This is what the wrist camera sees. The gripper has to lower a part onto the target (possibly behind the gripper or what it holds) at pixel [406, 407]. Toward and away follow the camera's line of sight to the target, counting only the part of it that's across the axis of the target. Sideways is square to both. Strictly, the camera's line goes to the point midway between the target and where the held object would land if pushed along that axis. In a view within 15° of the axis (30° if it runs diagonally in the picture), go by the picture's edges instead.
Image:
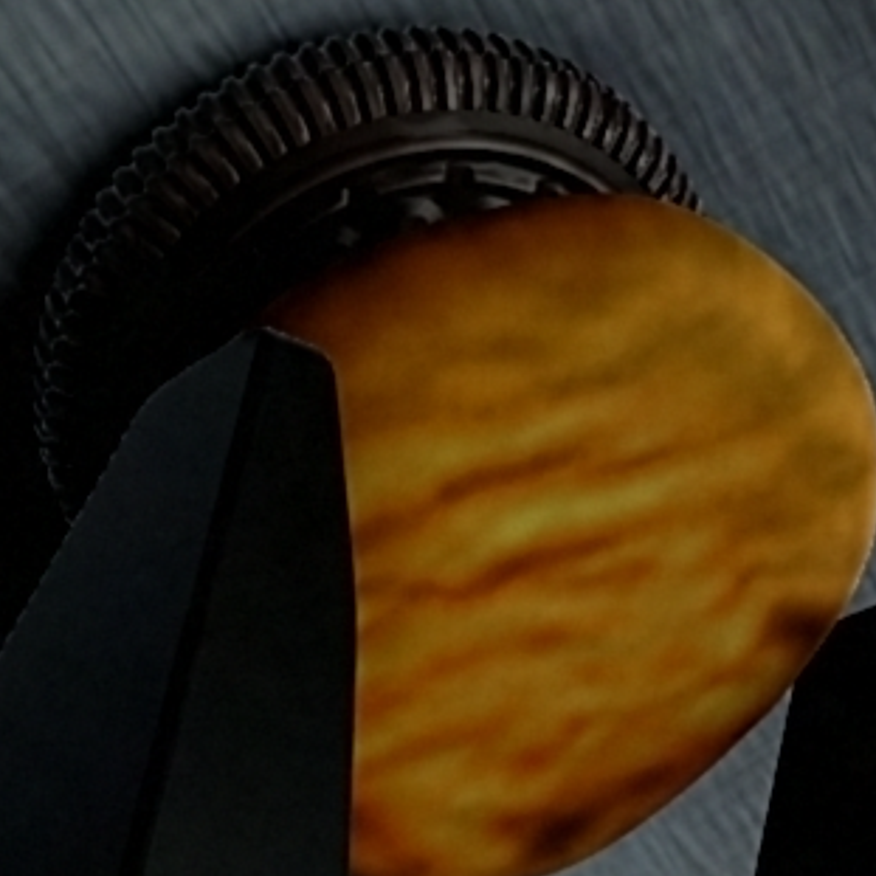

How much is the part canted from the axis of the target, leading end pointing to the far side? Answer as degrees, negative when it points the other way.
0
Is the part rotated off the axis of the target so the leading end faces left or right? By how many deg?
1 deg left
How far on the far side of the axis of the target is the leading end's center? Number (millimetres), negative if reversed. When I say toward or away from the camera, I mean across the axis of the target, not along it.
-3
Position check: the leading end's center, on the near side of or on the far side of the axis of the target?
near side
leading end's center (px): (491, 533)
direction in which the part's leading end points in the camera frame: [-0.42, -0.52, 0.75]
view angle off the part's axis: 41 deg
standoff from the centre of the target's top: 17 mm
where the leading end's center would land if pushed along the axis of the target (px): (390, 375)
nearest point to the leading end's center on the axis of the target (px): (507, 566)
